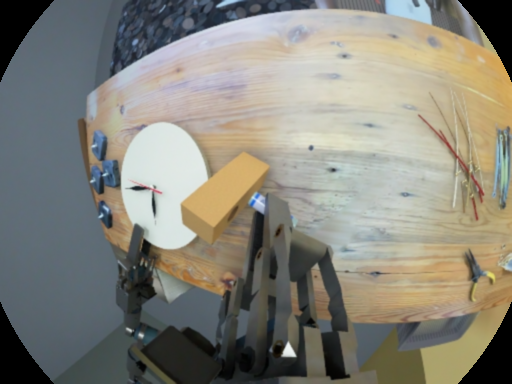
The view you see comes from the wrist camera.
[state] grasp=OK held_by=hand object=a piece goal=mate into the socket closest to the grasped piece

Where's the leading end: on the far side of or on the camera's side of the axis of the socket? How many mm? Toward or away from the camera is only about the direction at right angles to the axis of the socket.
Unclear from this view: somewhere between 10.0 mm to the camera's side and 7.0 mm to the far side. I'd look again from closer, or from another side.
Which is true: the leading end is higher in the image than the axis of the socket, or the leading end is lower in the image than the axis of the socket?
higher
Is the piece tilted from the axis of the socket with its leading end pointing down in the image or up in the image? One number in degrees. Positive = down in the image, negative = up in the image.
-2
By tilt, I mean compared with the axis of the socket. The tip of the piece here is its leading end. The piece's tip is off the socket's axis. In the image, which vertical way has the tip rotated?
Up
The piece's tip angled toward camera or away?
toward
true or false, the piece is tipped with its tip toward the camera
true
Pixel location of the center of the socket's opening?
(233, 213)
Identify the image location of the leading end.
(251, 197)
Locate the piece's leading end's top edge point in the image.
(255, 191)
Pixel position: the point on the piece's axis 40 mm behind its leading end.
(287, 221)
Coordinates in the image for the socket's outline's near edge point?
(230, 213)
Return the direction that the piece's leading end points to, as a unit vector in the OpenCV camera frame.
[-0.83, -0.55, 0.08]
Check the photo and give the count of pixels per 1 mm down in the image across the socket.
1.1
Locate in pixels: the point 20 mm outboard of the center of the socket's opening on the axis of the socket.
(251, 225)
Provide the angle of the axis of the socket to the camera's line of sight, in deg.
77 degrees
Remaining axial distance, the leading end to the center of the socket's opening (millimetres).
6.8 mm
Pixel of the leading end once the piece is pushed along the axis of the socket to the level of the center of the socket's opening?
(245, 194)
